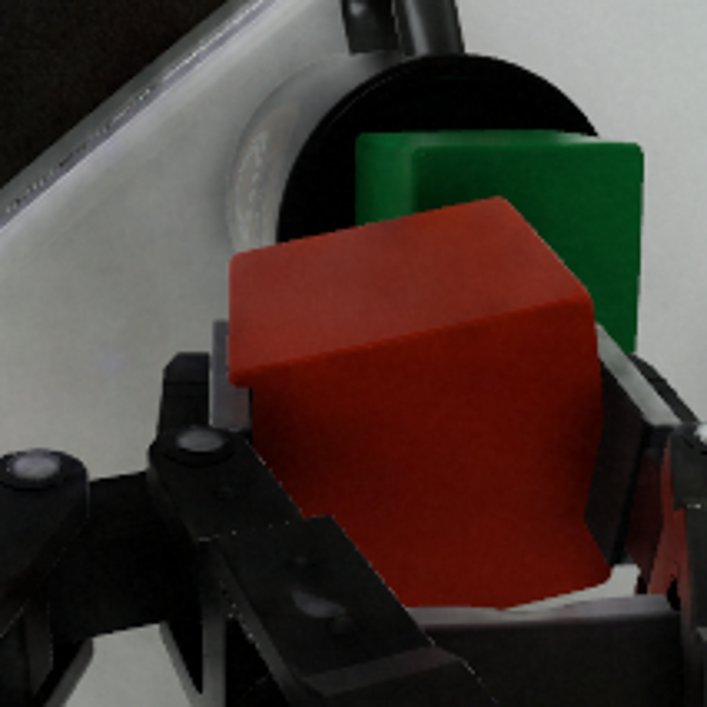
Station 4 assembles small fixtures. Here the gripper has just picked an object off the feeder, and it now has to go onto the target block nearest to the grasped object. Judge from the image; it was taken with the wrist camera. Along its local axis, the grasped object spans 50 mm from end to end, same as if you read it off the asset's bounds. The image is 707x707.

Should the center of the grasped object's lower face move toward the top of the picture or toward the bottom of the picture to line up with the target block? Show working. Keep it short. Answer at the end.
Leading end at [390, 348], target block at [534, 271]
Gap along the axis ≈ 10.5 mm
Pushed straight on, it lands at [376, 334]
Its miss has a component of 58.1 px toward the bottom of the picture
Scale that way ≈ 5.07 px/mm
Offset = 58.1 / 5.07 = 11.5 mm
Answer: Up
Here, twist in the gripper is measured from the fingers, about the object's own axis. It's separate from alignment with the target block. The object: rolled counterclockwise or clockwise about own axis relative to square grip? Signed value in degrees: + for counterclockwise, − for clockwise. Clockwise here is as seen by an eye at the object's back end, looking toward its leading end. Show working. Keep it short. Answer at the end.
Across its leading end, its midline runs from [257, 376] to [521, 318]
Square in the fingers, that would run from [254, 347] to [522, 347]
So it's rolled about 14° counterclockwise
Answer: 14
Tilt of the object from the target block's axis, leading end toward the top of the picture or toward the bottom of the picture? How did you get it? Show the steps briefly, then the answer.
Leading end at [390, 348]
50 mm back along its center line: [439, 493]
If it were straight, that would be at [484, 441]
The difference has a component of 51.9 px toward the bottom of the picture
At about 6.73 px/mm, that's 51.9 / 6.73 = 7.7 mm
Its back end leans asin(7.7 / 50) = 9° that way, so its leading end points toward the top of the picture
Answer: Up
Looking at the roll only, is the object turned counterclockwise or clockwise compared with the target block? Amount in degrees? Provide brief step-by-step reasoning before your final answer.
Across its leading end, its midline runs from [257, 376] to [521, 318]
Matched to the target block, that would run from [254, 350] to [522, 344]
So it's rolled about 12° counterclockwise
Answer: Counterclockwise, 12°
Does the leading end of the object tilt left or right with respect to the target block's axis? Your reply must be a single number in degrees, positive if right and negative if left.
7
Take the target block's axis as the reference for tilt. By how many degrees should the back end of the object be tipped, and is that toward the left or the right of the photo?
7°, toward the right.
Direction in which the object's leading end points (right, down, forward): [0.02, -0.31, 0.95]
